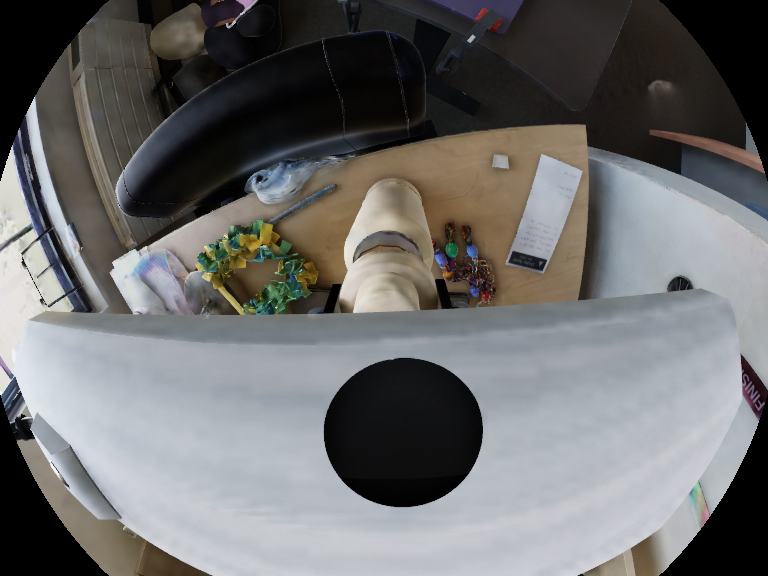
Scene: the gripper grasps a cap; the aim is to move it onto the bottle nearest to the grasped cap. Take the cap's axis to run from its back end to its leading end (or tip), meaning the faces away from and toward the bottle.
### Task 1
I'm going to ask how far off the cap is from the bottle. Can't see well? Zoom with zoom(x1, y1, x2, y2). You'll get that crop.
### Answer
zoom(300, 190, 480, 370)
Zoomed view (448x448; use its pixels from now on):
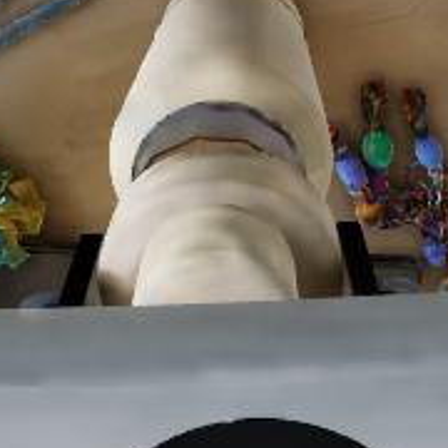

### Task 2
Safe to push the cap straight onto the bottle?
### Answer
No. Move the cap 3.1 mm left and 7.1 mm farther from the camera. Then guide it straight on.
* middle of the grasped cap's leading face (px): x=222, y=249
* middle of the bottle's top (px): x=215, y=218
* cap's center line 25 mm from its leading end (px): x=220, y=299
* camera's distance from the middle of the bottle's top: 23.9 cm
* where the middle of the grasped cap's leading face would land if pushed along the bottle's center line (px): x=226, y=201
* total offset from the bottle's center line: 7.8 mm
